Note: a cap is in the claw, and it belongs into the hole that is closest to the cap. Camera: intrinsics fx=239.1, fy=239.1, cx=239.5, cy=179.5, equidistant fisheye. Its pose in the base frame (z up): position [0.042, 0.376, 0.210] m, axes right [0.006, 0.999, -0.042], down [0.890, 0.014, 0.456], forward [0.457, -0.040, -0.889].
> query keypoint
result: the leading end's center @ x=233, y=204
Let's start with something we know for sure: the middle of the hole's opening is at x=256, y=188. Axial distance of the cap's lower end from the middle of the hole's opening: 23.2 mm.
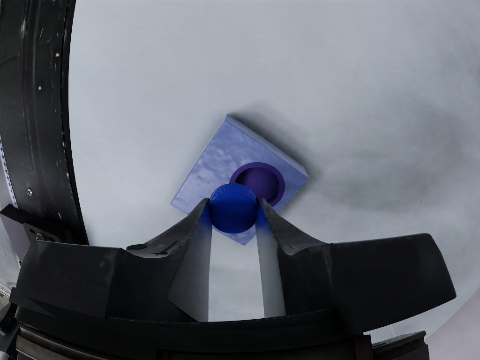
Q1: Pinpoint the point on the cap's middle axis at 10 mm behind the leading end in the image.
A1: x=233, y=213
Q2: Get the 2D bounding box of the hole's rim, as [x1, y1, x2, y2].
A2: [234, 167, 279, 207]
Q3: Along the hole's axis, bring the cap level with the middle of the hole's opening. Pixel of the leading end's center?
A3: x=235, y=186
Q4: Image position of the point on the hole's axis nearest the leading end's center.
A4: x=257, y=205
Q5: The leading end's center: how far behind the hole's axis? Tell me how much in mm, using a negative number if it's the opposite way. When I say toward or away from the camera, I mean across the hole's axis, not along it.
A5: -0.4
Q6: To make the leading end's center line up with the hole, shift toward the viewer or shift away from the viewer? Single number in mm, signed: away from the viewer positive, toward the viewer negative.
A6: +0.4
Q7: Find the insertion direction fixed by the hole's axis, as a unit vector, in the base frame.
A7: [0.00, 0.00, -1.00]
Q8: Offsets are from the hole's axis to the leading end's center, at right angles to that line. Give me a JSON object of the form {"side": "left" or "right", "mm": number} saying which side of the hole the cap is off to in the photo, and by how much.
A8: {"side": "left", "mm": 15.6}
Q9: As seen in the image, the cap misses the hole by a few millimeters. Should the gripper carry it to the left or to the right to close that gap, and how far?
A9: To the right, 15.6 mm
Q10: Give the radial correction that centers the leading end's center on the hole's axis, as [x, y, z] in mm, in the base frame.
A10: [0.8, 15.6, 0.0]
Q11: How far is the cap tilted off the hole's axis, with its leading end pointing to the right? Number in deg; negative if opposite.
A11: -3.1
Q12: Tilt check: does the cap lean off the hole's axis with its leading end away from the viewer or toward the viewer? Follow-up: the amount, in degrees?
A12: away, 0.4 degrees
